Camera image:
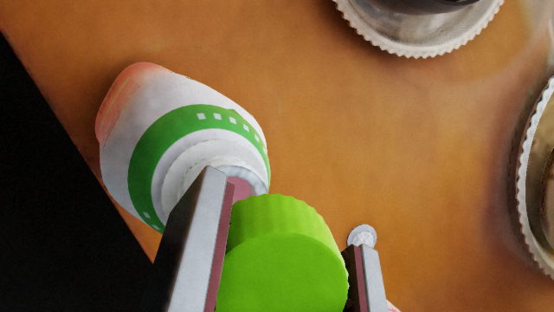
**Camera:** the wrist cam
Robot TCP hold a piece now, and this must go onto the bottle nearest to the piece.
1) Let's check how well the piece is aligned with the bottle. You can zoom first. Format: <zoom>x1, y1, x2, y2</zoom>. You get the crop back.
<zoom>140, 72, 380, 312</zoom>
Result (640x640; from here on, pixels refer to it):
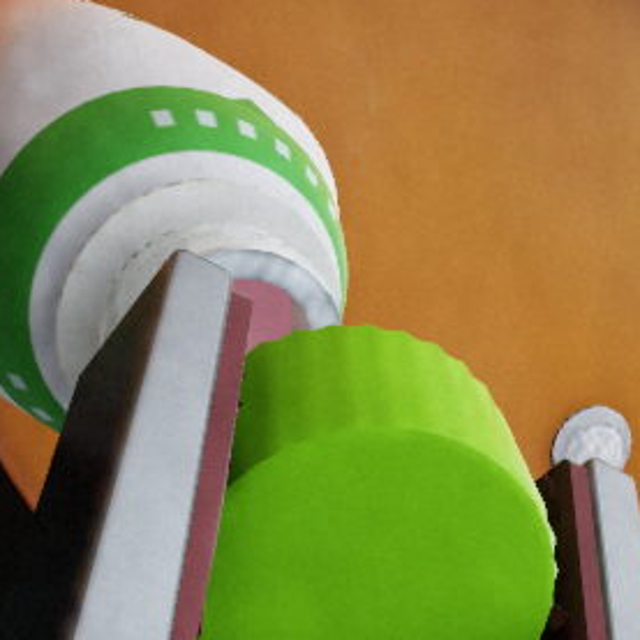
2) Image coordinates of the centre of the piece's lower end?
(336, 489)
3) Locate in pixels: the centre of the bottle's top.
(236, 361)
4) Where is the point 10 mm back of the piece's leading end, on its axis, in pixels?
(354, 555)
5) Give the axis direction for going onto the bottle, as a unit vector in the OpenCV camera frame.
[-0.35, -0.22, 0.91]
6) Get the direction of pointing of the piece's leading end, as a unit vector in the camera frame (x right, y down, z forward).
[-0.16, -0.35, 0.92]
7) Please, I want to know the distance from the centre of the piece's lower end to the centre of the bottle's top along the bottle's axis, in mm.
33
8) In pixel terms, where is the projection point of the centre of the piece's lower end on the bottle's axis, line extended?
(337, 480)
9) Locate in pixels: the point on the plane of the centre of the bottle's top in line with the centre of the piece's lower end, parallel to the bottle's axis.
(236, 368)
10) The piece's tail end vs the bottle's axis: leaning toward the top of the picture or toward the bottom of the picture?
down
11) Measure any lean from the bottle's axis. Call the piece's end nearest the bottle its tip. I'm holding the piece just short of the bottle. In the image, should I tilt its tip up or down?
Down
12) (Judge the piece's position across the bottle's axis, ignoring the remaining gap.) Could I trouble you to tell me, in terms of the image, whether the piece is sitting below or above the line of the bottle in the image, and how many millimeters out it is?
Below, 1 mm
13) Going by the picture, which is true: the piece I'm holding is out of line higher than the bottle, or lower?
lower
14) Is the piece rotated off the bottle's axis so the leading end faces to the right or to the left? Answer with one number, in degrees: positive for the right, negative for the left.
11
